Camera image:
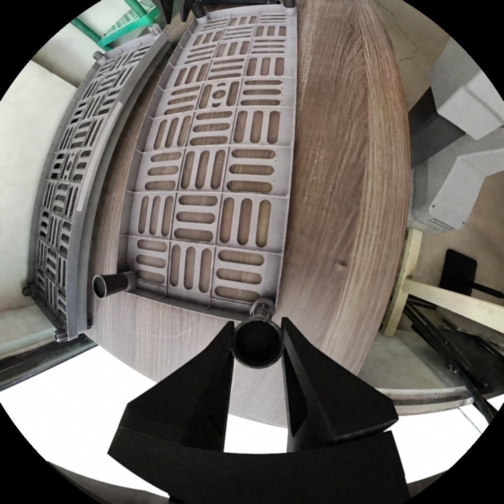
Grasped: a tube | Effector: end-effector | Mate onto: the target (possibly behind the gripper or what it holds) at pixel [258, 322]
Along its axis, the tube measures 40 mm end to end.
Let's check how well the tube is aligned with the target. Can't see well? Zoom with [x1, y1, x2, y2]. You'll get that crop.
[190, 290, 310, 410]
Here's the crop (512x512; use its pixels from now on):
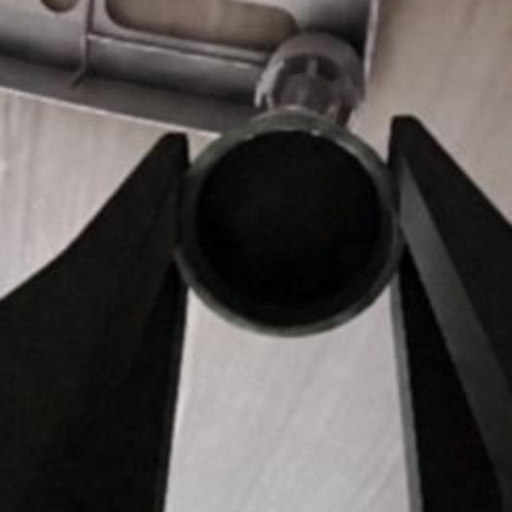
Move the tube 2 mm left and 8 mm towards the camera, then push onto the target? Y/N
No. That move goes the wrong way. Swing the tube's tail end 3° left and 16° away from the camera, pivoting on its leading end. Move the tube 2 mm left and 8 mm away from the camera. Then push it straight on.
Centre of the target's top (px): [293, 138]
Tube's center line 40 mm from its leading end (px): [288, 230]
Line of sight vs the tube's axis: 10°
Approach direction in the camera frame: [0.17, -0.03, 0.99]
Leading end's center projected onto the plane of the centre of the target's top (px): [313, 107]
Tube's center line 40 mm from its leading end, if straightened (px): [241, 303]
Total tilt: 16°
